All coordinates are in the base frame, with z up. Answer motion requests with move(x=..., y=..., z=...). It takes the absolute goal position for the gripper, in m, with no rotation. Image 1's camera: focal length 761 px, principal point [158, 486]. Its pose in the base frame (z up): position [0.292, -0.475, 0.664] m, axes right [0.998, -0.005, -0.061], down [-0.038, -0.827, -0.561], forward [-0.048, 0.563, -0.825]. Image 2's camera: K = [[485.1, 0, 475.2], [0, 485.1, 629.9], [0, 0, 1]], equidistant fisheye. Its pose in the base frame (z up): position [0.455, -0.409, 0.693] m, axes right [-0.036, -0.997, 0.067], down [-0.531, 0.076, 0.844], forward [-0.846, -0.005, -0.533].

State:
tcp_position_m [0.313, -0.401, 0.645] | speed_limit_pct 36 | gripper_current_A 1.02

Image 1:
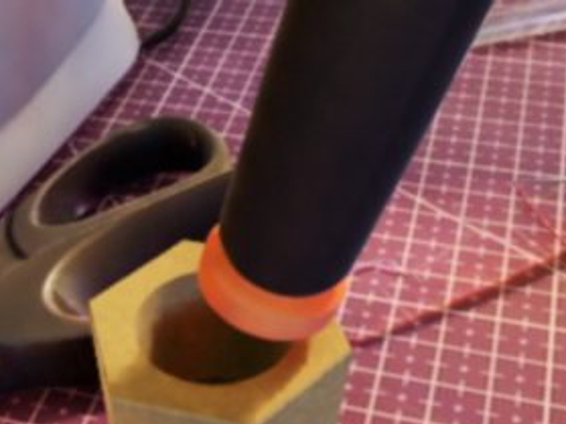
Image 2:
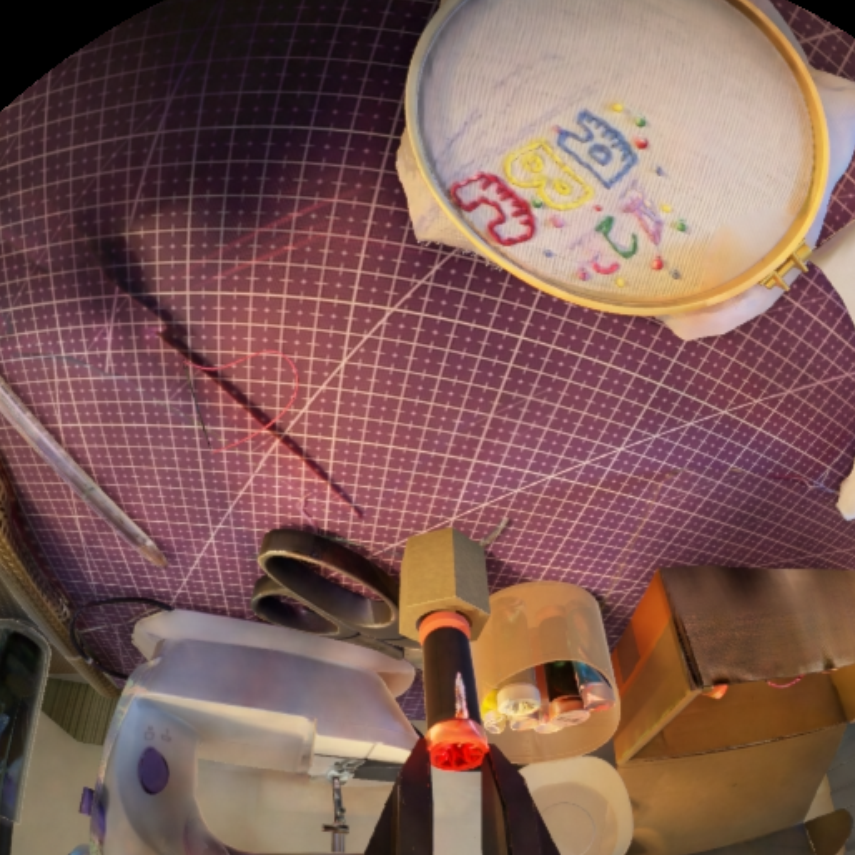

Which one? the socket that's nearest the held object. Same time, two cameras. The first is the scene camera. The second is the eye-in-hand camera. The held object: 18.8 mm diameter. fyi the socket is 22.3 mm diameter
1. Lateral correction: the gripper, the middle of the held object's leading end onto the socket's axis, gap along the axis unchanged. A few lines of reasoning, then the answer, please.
Now at [0.313, -0.401, 0.645]
Move by [-0.007, 0.001, 0.000]
x: 0.313 - 0.007 = 0.306
y: -0.401 + 0.001 = -0.400
z: 0.645 + 0.000 = 0.645
Final answer: move(x=0.306, y=-0.400, z=0.645)
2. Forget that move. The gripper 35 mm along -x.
move(x=0.278, y=-0.401, z=0.645)
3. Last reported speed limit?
36%
